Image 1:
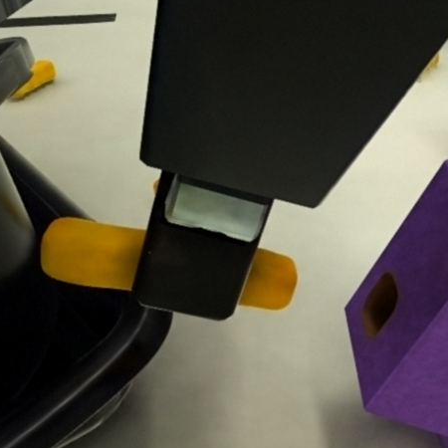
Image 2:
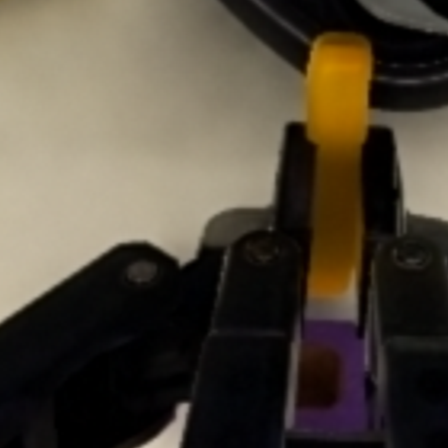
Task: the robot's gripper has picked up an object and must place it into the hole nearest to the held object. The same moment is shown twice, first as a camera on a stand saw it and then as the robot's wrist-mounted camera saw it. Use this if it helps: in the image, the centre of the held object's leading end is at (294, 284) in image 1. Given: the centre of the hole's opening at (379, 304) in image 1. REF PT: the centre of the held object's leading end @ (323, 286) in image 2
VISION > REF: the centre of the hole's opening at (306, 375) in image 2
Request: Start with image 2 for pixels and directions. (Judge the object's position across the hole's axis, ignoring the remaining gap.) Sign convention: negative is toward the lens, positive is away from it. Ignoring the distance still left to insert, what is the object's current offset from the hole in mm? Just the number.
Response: 4.6
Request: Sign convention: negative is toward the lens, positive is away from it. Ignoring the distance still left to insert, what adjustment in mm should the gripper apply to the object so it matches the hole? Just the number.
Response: -4.6
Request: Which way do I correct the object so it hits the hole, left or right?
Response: left
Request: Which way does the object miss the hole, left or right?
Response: right
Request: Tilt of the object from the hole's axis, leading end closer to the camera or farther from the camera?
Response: closer
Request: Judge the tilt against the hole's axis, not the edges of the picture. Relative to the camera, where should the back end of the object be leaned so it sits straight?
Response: Toward the camera
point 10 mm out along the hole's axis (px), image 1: (344, 290)
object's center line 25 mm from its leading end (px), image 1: (185, 267)
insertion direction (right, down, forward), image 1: [0.85, 0.36, 0.38]
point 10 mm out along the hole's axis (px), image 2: (309, 342)
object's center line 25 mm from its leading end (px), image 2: (331, 174)
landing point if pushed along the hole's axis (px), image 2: (317, 356)
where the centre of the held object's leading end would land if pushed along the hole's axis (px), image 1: (368, 312)
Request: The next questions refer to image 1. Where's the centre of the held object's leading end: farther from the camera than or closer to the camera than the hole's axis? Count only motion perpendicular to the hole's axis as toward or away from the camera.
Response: farther
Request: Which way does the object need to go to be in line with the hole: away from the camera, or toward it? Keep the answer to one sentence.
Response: It needs to go toward the camera.
